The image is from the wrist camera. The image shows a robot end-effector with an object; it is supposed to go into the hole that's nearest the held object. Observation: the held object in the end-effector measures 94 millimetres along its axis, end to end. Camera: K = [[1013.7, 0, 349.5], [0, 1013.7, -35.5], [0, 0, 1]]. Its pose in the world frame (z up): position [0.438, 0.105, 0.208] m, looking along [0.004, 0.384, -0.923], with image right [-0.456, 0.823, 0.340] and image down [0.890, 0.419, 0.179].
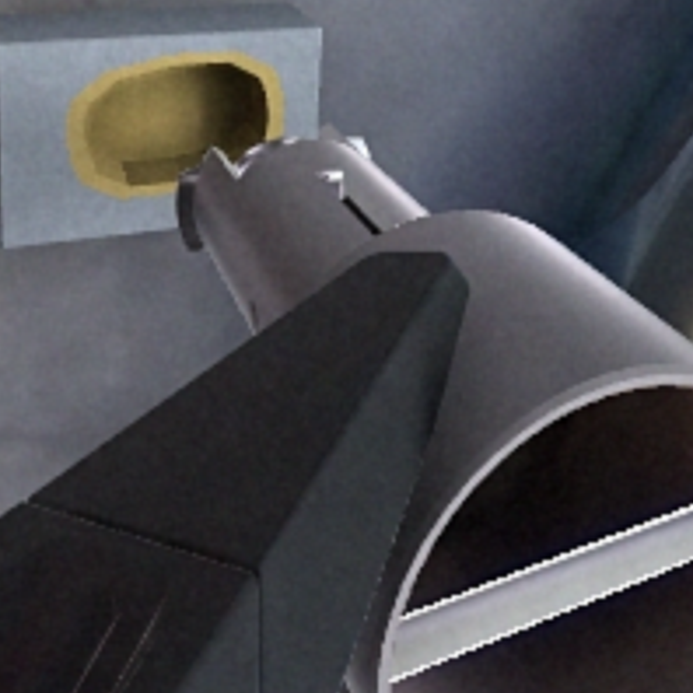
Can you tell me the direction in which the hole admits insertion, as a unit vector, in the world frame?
[0.00, 0.00, -1.00]
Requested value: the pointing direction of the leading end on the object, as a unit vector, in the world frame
[0.02, -0.02, -1.00]
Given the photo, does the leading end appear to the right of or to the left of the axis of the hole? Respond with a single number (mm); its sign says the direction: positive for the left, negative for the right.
-10.4
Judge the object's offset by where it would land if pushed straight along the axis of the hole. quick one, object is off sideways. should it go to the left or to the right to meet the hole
to the left
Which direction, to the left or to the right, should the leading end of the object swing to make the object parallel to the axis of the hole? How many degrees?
Right, 1 deg
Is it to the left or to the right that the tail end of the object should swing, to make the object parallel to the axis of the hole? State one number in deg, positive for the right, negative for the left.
-1
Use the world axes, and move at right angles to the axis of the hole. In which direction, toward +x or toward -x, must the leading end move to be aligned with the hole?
+x
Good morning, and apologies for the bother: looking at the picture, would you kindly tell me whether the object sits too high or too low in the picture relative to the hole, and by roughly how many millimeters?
Too low, by 2.8 mm
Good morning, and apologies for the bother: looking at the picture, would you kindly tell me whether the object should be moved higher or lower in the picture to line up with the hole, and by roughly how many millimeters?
Higher, by 2.8 mm
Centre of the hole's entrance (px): (179, 124)
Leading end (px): (273, 188)
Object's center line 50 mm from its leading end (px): (394, 339)
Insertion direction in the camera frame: [-0.34, -0.18, 0.92]
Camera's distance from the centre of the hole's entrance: 19.7 cm
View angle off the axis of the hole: 22 deg
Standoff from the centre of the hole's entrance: 28.6 mm
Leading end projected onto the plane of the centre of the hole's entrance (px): (233, 131)
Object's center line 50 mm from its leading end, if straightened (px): (384, 345)
